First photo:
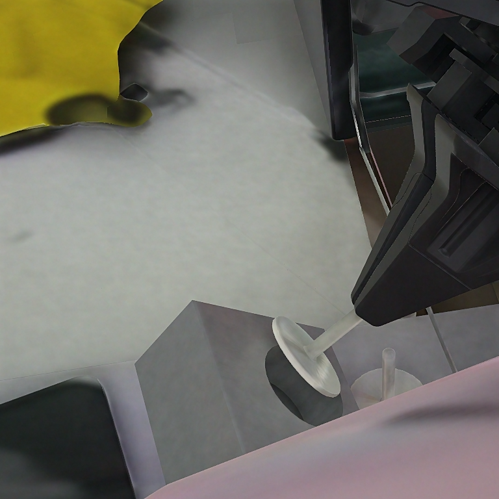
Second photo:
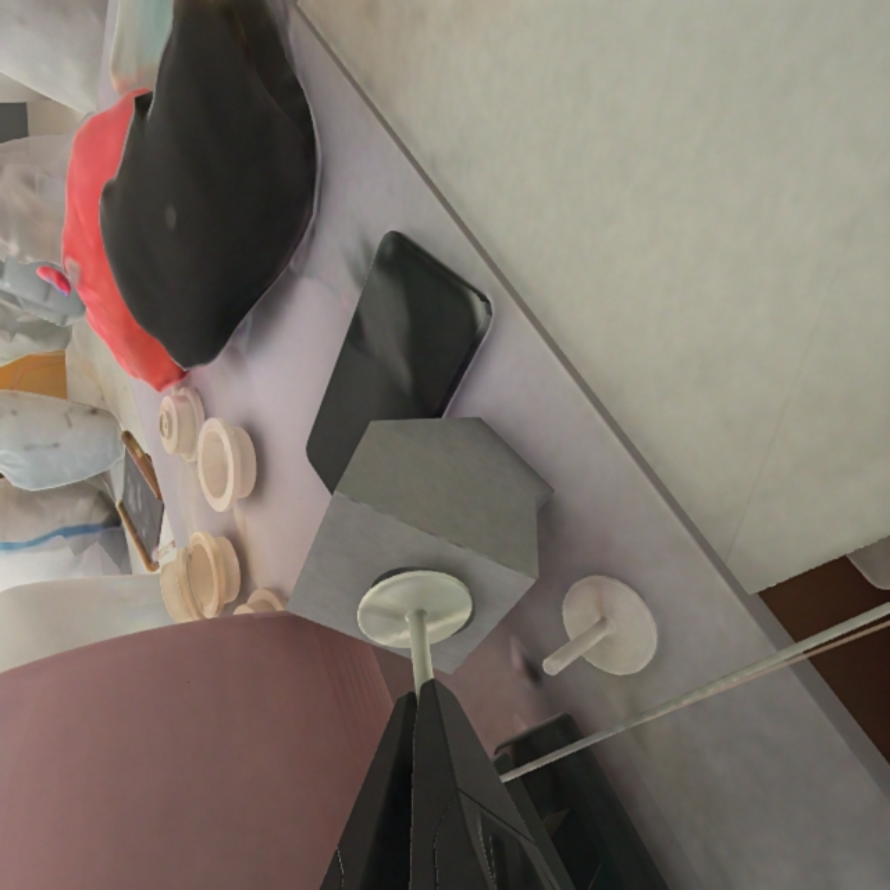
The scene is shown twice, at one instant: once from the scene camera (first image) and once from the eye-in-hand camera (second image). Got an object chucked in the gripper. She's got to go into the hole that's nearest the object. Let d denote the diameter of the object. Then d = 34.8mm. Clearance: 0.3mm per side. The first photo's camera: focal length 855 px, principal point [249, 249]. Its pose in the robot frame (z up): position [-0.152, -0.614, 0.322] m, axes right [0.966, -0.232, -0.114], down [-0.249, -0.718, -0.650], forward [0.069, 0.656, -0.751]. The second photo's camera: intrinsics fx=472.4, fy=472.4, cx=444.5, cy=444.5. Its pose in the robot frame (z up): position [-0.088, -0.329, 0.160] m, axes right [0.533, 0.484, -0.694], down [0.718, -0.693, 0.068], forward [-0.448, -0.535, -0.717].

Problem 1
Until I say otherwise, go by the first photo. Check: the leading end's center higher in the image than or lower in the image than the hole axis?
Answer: higher
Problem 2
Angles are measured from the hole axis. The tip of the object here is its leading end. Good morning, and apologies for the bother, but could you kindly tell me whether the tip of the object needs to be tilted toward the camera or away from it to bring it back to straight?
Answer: Away
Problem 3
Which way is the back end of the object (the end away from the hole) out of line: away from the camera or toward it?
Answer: Away from the camera
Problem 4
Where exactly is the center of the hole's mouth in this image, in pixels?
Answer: [304, 385]
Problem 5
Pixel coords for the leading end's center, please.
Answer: [304, 357]
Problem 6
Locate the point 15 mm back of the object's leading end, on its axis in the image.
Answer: [336, 332]
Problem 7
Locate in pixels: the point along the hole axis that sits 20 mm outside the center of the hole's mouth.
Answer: [340, 352]
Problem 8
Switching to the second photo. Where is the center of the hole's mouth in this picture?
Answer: [422, 604]
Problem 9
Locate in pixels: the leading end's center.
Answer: [415, 608]
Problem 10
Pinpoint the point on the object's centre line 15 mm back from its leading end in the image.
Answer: [420, 653]
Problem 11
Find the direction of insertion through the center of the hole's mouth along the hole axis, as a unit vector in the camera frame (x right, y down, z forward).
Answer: [0.13, -0.55, 0.83]
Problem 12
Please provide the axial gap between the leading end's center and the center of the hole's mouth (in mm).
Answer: 7
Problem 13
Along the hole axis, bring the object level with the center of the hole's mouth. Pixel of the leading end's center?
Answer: [419, 589]
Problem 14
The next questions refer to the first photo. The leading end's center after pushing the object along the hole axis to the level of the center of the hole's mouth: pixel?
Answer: [291, 369]
